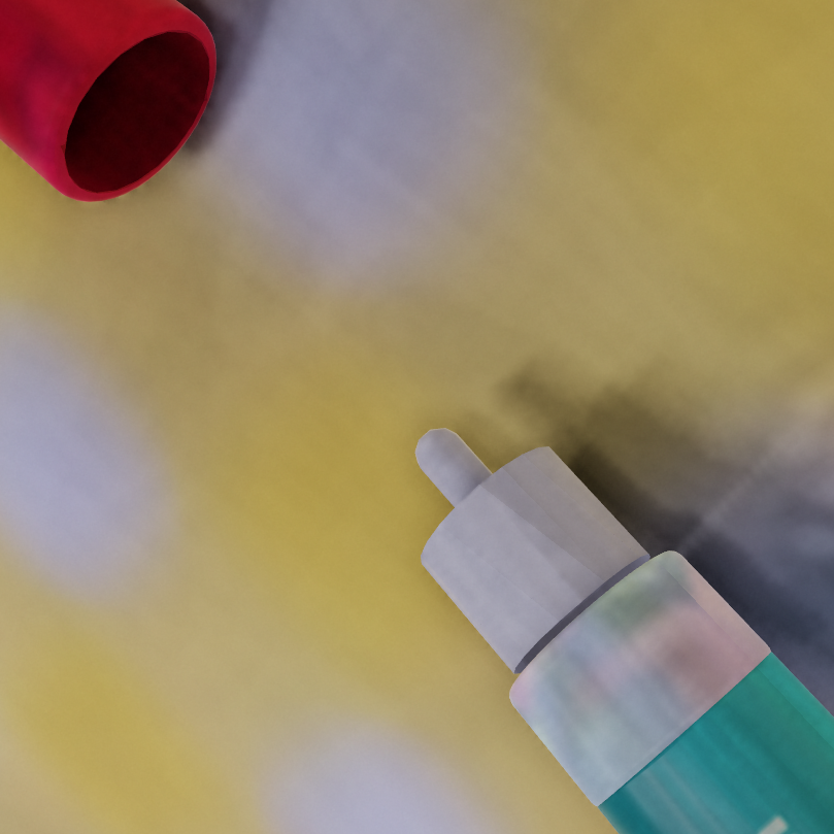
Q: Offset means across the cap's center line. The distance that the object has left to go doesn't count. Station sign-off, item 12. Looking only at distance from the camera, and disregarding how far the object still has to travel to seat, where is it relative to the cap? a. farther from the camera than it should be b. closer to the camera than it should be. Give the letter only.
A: a
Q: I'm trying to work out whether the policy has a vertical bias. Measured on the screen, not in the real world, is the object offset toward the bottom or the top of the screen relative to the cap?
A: Bottom
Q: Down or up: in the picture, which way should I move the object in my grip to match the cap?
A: up
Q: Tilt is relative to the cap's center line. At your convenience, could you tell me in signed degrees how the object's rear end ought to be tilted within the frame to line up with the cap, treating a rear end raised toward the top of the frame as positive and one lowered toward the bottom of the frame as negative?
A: +9°
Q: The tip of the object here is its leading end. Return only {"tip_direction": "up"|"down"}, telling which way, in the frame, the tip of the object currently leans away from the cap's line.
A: {"tip_direction": "up"}
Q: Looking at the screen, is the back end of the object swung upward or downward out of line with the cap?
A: downward
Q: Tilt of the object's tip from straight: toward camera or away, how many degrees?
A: Away, 11°
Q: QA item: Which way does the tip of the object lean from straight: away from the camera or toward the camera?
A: The tip leans 11° away from the camera.
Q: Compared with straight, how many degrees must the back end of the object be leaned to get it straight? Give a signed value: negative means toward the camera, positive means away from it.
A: +11°
